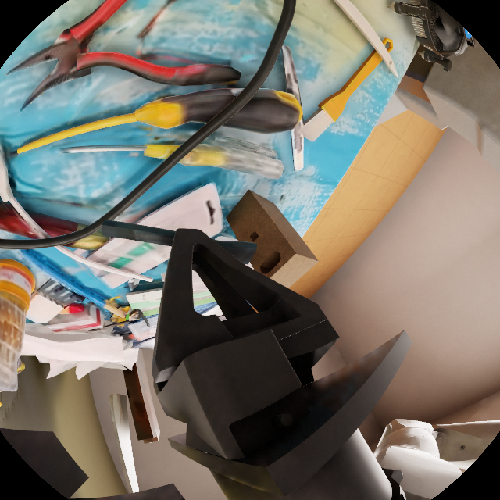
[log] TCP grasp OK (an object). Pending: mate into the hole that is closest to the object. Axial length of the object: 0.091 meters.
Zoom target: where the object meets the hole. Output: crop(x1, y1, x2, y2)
crop(210, 220, 310, 320)
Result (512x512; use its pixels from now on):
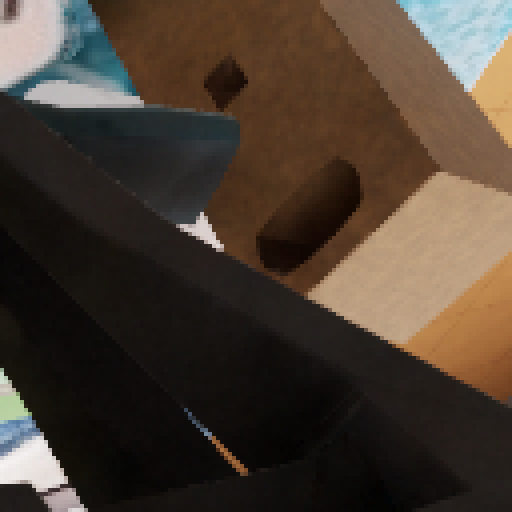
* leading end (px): (213, 172)
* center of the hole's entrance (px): (308, 218)
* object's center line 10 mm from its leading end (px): (141, 160)
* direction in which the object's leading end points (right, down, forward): [0.87, 0.15, 0.47]
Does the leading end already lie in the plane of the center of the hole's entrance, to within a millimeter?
no
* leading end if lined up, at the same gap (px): (194, 193)
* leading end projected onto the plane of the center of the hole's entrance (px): (326, 199)
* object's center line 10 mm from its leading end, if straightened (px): (157, 158)
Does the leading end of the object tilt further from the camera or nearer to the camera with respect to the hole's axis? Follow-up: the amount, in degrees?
nearer, 19°
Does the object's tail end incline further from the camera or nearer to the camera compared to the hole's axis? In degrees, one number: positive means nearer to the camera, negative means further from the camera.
-19
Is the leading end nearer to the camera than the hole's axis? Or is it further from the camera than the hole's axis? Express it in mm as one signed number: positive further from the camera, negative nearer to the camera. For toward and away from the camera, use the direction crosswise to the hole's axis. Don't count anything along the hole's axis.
-2.4
